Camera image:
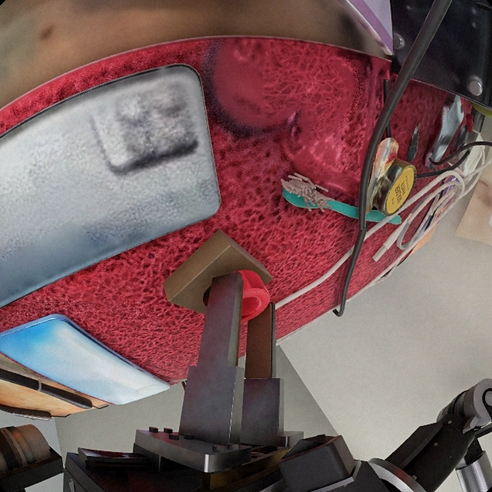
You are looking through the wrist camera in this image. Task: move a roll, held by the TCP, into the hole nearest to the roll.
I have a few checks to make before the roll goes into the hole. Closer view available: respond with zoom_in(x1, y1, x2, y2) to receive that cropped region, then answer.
zoom_in(170, 210, 280, 320)
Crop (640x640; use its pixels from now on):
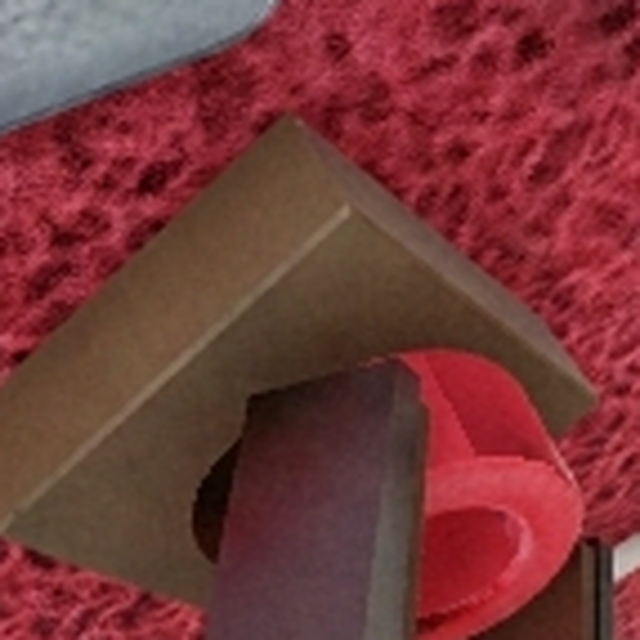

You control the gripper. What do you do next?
Swing the roll's rear end 4° to the right and 3° further from the camera, pivoting on its leading end. Move the roll 6.1 mm to the left and 1.9 mm further from the camera. Then guide it straight in.

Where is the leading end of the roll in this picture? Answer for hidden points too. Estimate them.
[386, 455]

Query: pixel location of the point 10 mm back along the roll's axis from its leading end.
[420, 528]

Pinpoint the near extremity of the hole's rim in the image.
[287, 403]

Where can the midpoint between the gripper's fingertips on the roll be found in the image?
[446, 489]

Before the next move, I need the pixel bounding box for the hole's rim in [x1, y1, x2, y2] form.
[192, 373, 469, 578]

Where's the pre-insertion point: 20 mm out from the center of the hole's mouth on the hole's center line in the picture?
[416, 632]

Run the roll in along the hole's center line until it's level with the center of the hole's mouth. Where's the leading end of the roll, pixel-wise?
[380, 445]

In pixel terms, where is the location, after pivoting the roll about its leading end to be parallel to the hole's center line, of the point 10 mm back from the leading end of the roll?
[428, 527]

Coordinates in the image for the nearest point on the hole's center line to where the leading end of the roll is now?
[339, 493]
